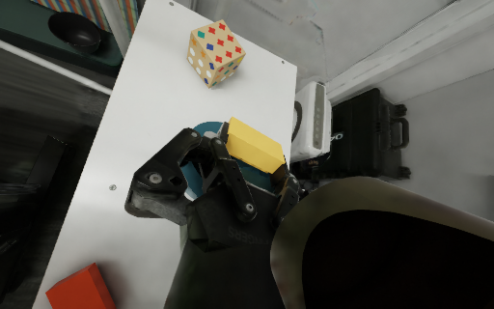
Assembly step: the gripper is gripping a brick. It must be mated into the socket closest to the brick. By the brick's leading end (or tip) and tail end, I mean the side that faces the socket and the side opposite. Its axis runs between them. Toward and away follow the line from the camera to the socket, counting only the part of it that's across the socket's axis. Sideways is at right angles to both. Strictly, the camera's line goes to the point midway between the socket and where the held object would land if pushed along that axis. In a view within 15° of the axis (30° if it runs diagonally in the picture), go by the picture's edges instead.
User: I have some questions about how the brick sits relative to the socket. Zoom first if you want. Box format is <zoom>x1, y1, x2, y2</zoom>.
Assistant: <zoom>190, 100, 300, 210</zoom>
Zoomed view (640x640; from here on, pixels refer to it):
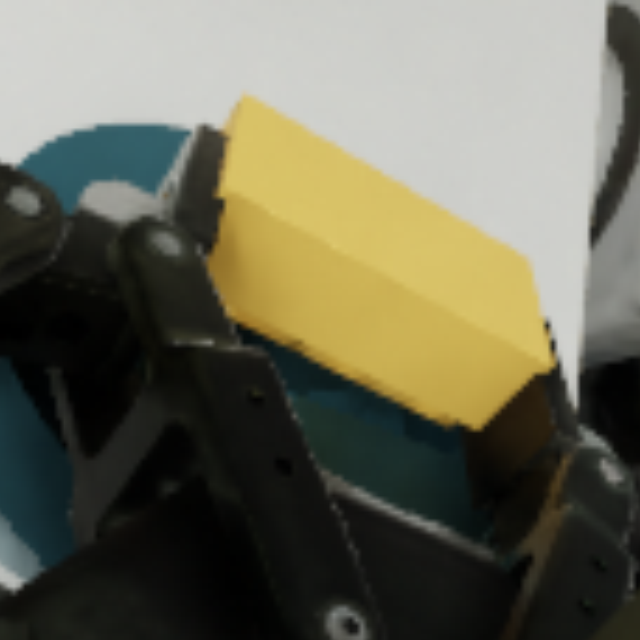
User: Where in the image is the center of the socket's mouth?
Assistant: (308, 338)
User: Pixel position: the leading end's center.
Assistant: (323, 318)
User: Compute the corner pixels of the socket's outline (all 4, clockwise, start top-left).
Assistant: (158, 219), (434, 341), (458, 458), (145, 335)
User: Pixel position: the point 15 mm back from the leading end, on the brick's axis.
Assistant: (368, 262)
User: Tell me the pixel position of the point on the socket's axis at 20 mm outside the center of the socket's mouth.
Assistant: (366, 265)
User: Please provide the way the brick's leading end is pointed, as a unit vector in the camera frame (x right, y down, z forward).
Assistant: [-0.53, 0.65, 0.54]
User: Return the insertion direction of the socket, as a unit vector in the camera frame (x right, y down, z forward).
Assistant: [-0.53, 0.66, 0.53]
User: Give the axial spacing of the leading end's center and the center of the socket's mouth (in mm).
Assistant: 6.7
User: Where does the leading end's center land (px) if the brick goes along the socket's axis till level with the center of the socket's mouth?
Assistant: (304, 341)
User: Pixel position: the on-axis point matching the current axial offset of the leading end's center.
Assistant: (327, 315)
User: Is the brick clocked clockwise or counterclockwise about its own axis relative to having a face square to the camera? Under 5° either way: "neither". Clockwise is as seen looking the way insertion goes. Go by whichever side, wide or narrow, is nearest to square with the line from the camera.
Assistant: counterclockwise
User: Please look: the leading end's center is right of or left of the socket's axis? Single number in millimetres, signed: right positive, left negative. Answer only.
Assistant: -0.3
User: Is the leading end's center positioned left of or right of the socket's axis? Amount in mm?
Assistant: 0.3 mm left
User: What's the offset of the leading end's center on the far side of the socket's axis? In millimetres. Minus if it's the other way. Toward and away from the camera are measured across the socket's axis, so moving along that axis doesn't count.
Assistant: -1.6
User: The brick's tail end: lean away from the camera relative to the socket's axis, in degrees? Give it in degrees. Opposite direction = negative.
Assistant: 0
